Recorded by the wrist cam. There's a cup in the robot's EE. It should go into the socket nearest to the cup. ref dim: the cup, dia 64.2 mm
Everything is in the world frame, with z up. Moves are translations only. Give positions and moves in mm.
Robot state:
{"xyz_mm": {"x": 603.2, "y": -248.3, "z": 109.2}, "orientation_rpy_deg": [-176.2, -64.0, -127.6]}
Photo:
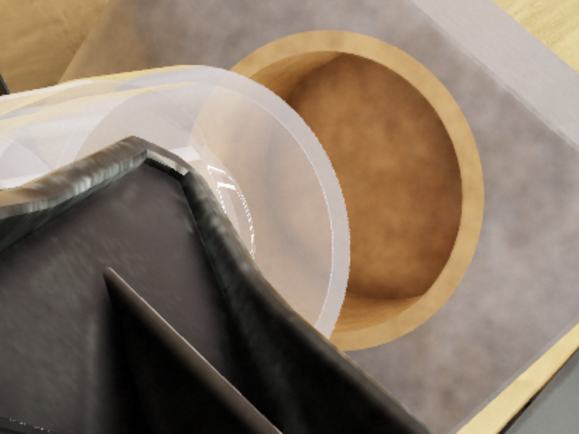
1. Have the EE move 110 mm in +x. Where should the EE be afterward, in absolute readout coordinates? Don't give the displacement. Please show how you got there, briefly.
Now at {"x": 603.2, "y": -248.3, "z": 109.2}
Move by {"x": 110.0, "y": 0.0, "z": 0.0}
x: 603.2 + 110.0 = 713.2
y: -248.3 + 0.0 = -248.3
z: 109.2 + 0.0 = 109.2
=> {"x": 713.2, "y": -248.3, "z": 109.2}
